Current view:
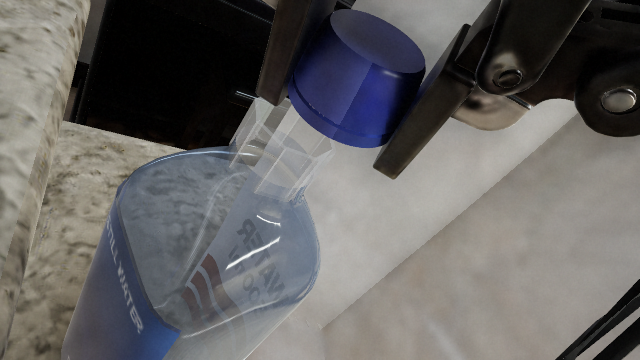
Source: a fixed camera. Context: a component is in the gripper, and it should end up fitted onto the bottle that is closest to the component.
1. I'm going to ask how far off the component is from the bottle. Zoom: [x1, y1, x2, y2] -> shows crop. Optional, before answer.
[230, 20, 440, 230]
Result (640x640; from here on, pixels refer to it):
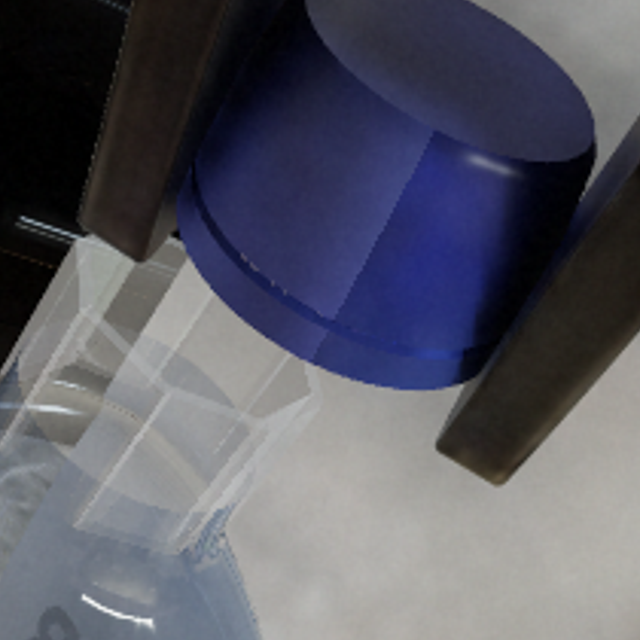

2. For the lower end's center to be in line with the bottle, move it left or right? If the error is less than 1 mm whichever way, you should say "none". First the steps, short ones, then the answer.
Lower end at (340, 269), bottle at (202, 321)
Gap along the axis ≈ 9.4 mm
Pushed straight on, it lands at (284, 344)
Its miss has a component of 80.2 px right
Scale that way ≈ 10.99 px/mm
Offset = 80.2 / 10.99 = 7.3 mm
Answer: Left

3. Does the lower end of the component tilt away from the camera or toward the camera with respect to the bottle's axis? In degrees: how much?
Away, 9 degrees

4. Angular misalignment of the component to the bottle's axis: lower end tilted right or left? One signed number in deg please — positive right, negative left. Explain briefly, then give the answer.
Lower end at (340, 269)
20 mm back along its center line: (445, 76)
If it were straight, that would be at (478, 83)
The difference has a component of 31.9 px left
At about 12.65 px/mm, that's 31.9 / 12.65 = 2.5 mm
Its tail end leans asin(2.5 / 20) = 7° that way, so its lower end points right
Answer: 7

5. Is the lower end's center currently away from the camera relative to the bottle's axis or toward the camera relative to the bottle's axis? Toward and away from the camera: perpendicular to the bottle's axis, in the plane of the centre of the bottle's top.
Away

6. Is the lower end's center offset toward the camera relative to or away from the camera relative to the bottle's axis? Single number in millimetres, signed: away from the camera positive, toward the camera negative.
5.7
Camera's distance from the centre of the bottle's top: 11.0 cm
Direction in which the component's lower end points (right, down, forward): [-0.37, 0.63, 0.68]
